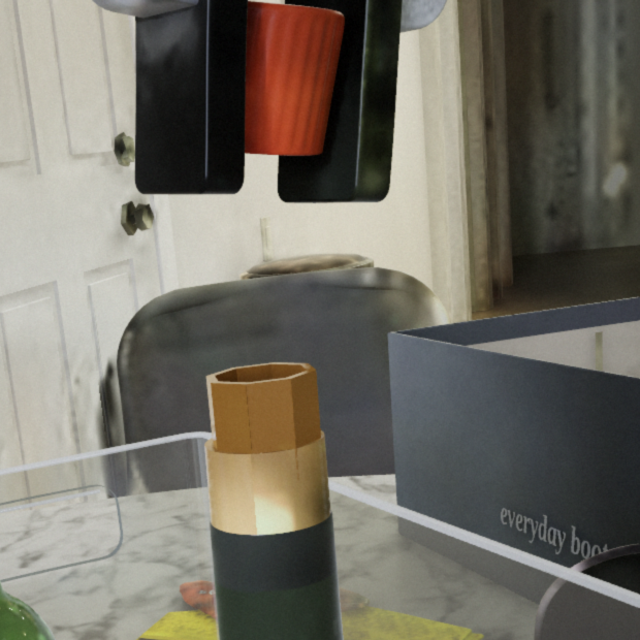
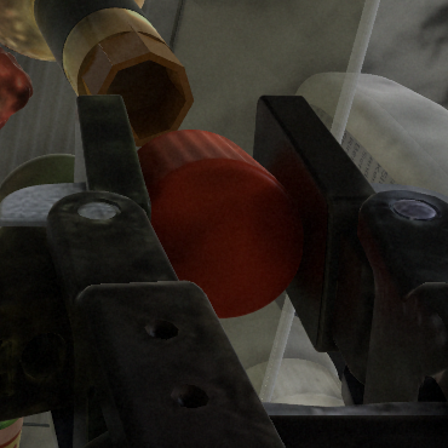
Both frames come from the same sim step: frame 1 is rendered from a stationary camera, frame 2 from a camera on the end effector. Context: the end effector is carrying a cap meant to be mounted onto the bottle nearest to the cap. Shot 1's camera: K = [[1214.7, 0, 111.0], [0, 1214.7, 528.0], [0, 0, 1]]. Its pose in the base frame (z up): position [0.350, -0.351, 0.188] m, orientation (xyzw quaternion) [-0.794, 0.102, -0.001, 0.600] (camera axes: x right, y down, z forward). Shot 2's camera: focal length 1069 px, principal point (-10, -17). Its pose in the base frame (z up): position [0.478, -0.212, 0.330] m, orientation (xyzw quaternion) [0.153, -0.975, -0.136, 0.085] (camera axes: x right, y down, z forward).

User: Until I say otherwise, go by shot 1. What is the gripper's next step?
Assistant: Tilt the cap's back end 11° to the left and 4° away from the viewer, pivoting on its leading end. Shift the cap 1.4 mm to the left and 2.2 mm toward the viewer. Then slide it straight on.
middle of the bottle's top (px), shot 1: (260, 372)
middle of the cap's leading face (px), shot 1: (249, 148)
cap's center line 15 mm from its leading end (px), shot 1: (259, 48)
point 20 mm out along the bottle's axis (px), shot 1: (249, 252)
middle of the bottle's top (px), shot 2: (144, 100)
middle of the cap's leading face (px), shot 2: (190, 201)
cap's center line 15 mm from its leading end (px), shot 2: (212, 237)
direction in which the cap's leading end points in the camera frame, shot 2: [-0.01, -0.13, 0.99]
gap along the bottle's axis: 36.2 mm
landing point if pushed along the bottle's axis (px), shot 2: (131, 106)
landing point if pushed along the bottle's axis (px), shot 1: (268, 369)
